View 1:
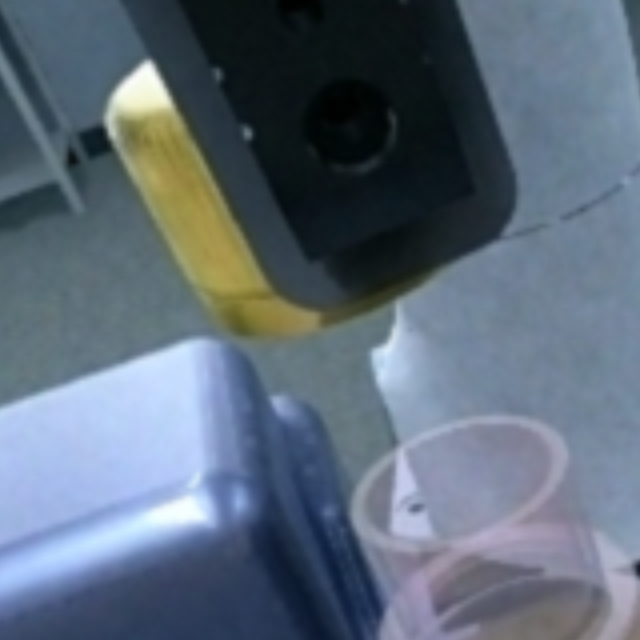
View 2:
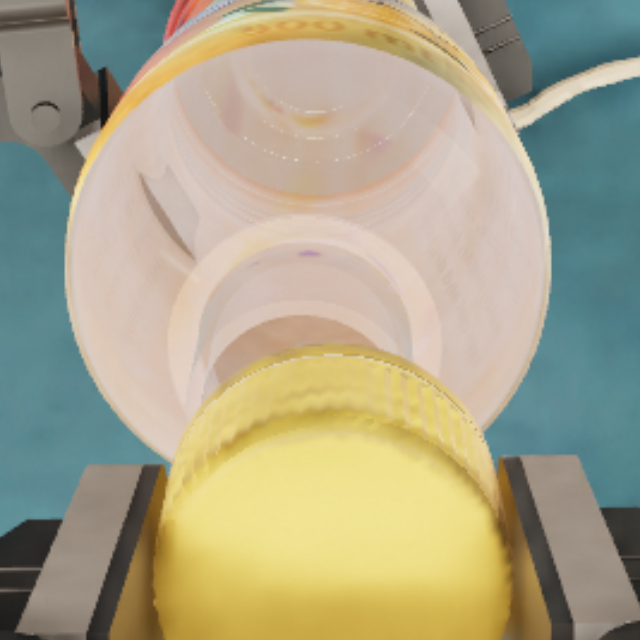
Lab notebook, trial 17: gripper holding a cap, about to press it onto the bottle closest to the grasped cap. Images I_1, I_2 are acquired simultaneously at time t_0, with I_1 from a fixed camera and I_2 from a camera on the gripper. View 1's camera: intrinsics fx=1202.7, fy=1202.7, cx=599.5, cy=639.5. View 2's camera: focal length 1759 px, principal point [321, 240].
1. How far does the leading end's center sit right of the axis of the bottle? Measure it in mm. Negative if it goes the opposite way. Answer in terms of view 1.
-1.7
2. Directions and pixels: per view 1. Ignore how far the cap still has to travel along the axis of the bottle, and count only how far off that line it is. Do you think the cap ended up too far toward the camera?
No
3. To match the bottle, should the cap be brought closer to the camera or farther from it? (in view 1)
Closer
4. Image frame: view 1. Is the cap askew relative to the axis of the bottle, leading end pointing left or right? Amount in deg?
4° right
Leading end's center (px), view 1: [352, 249]
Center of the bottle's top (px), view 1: [457, 478]
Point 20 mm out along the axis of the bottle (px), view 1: [397, 319]
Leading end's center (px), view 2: [332, 501]
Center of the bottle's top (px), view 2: [302, 411]
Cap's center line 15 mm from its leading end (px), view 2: [333, 565]
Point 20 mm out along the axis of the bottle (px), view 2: [296, 488]
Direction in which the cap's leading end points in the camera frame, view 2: [0.00, -0.21, 0.98]
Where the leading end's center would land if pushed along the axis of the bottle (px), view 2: [334, 396]
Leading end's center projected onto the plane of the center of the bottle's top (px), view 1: [437, 468]
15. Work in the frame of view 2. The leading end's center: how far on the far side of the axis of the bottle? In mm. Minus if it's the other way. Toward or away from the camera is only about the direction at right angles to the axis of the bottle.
-1.9
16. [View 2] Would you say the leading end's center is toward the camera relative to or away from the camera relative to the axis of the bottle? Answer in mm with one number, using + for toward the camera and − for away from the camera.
1.9
